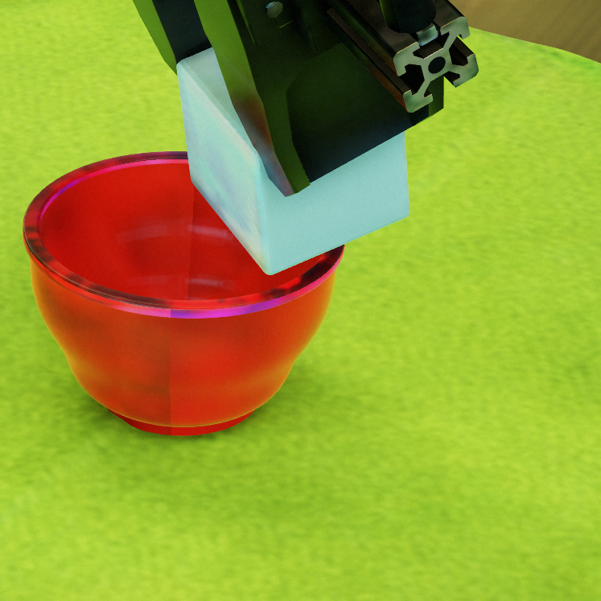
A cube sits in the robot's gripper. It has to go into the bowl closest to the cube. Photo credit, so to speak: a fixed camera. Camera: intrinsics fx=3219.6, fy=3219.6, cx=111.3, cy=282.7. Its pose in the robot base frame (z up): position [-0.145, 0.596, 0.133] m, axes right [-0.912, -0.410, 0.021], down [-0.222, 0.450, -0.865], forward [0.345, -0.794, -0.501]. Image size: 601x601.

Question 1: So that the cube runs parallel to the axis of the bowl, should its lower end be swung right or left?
Left
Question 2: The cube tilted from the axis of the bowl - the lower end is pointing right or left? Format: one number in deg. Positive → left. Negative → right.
-7
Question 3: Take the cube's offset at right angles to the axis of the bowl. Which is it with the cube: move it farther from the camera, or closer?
Move it farther from the camera, 6.6 mm.
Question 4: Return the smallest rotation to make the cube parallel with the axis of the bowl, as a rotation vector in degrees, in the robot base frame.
[15, -1, 0]
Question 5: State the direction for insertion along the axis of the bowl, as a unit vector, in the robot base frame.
[0.00, 0.00, -1.00]
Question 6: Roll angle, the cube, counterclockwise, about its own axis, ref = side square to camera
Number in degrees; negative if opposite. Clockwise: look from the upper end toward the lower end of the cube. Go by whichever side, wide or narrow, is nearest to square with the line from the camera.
25
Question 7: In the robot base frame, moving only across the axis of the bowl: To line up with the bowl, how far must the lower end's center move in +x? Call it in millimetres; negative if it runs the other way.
17.8
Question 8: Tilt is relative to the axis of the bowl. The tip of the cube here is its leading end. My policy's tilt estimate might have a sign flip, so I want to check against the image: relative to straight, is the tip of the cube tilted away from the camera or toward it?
The tip is tilted away from the camera.
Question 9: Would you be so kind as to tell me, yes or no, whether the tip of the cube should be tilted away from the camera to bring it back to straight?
No
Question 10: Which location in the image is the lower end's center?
[299, 200]
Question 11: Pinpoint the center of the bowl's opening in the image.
[184, 225]
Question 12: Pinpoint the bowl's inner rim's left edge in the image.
[39, 219]
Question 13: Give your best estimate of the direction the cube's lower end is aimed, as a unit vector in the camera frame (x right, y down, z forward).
[0.11, 0.72, 0.69]
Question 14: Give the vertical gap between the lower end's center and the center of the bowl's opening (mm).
8.6 mm
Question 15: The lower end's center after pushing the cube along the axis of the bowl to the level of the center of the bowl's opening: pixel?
[296, 253]
